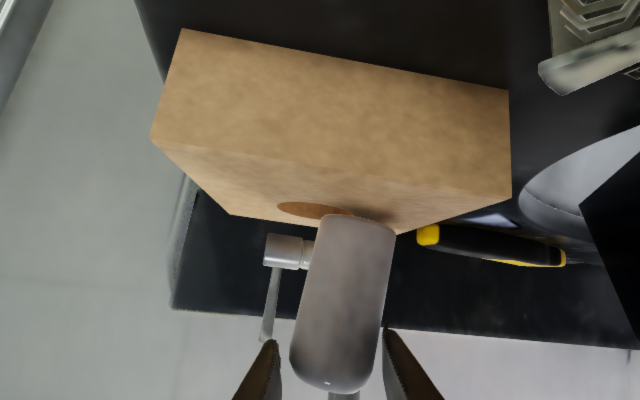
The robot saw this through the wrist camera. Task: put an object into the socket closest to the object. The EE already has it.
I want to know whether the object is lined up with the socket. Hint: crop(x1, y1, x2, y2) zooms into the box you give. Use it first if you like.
crop(250, 130, 520, 400)
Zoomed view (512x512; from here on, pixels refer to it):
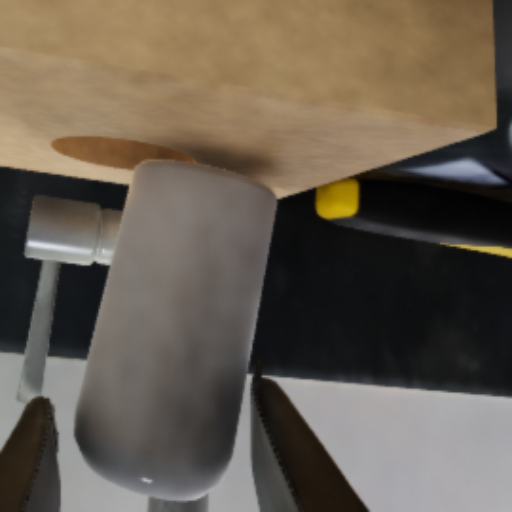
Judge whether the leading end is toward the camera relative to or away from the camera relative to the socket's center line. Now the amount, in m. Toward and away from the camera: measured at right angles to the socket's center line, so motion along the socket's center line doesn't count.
toward, 0.0009 m
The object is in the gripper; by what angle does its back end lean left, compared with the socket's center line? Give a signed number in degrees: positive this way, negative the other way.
6
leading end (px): (205, 178)
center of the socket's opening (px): (123, 156)
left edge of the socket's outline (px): (51, 147)
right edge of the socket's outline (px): (196, 164)
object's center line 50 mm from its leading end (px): (148, 448)
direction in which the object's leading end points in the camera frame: [0.24, -0.94, 0.24]
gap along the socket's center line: 0.0027 m
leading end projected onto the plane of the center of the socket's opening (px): (206, 165)
